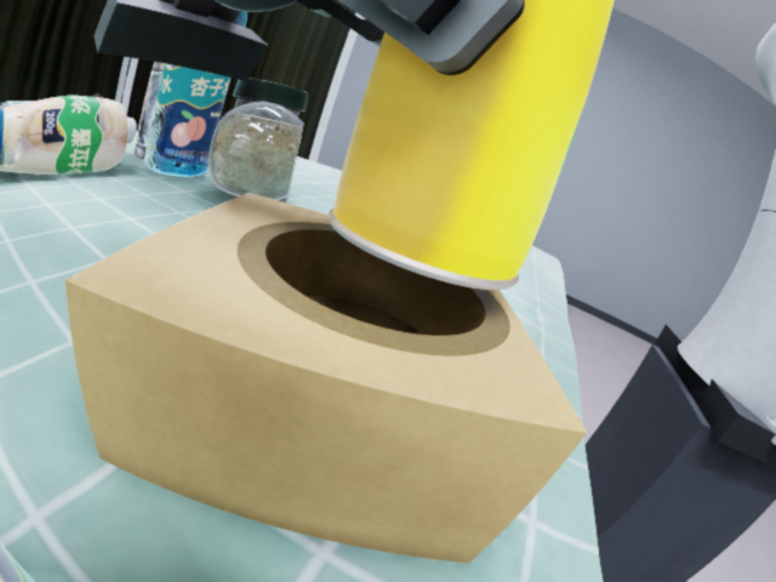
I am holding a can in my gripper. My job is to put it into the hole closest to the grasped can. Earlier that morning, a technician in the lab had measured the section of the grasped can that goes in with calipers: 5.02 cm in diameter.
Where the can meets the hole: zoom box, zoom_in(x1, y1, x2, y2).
zoom_in(250, 0, 660, 410)
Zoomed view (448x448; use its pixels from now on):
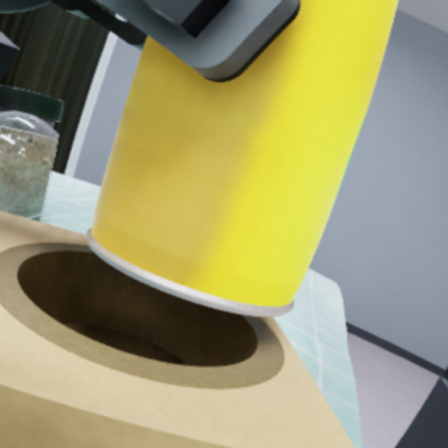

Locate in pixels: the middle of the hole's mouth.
(141, 296)

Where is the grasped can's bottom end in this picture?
(191, 266)

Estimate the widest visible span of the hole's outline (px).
252

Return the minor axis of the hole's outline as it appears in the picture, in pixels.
89

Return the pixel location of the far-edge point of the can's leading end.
(194, 246)

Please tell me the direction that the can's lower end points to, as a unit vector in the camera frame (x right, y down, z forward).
[-0.29, 0.88, 0.38]

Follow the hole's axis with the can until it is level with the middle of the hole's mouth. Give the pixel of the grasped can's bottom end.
(180, 296)

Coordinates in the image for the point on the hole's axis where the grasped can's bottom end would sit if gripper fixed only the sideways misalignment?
(152, 263)

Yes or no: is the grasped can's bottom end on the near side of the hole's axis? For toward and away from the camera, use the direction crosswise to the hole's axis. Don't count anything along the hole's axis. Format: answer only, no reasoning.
no

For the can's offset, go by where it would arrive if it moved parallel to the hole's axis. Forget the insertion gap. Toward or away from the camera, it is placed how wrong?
Too far away from the camera

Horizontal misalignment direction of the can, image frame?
right

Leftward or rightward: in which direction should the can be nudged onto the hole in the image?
Leftward

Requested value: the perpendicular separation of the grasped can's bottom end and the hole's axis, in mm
12.3
